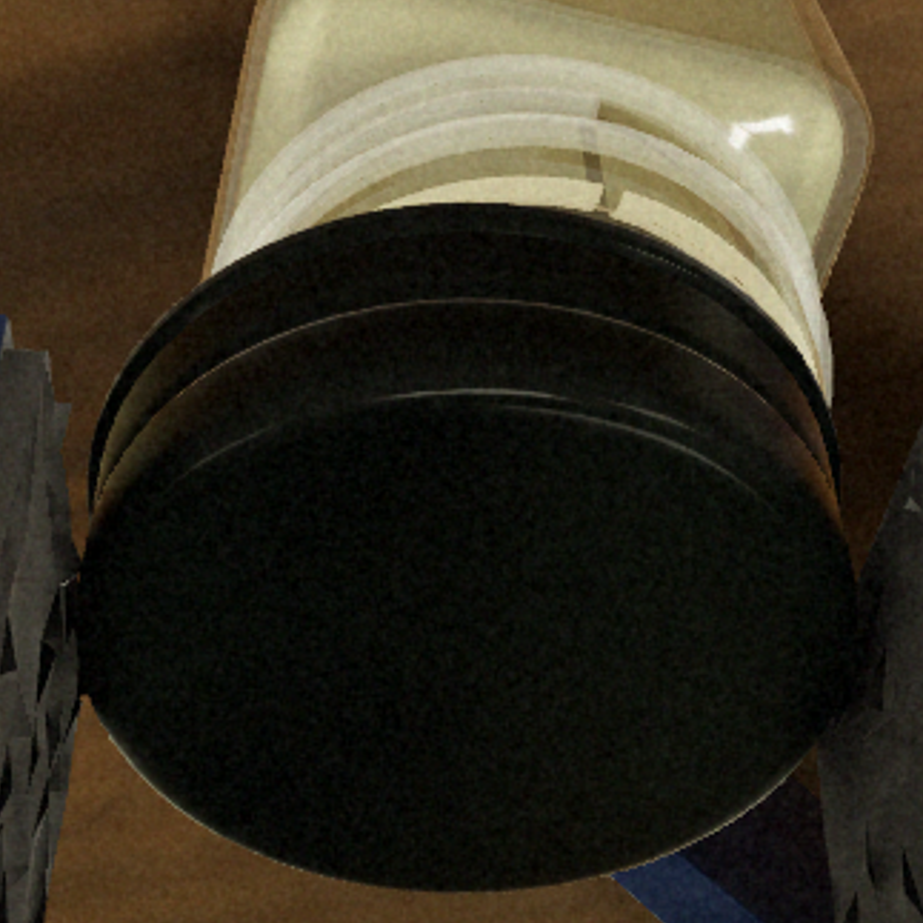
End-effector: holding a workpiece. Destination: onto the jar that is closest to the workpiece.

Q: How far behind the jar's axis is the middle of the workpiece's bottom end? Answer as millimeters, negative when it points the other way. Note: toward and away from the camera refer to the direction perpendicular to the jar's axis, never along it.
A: 0

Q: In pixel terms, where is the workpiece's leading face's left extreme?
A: (95, 519)

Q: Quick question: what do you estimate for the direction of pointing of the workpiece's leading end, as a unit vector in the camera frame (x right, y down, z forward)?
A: [0.01, -0.70, 0.71]

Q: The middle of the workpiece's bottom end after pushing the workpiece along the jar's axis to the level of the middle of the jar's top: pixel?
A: (461, 466)

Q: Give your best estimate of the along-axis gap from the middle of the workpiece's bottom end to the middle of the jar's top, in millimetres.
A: 4

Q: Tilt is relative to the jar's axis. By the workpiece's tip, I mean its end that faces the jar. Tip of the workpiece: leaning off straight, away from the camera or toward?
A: Toward

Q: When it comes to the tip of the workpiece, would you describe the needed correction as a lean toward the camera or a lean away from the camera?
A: Away

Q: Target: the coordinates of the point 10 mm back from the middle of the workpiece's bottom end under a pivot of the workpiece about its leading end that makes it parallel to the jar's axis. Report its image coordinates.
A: (463, 615)

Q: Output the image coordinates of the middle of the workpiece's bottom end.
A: (462, 507)
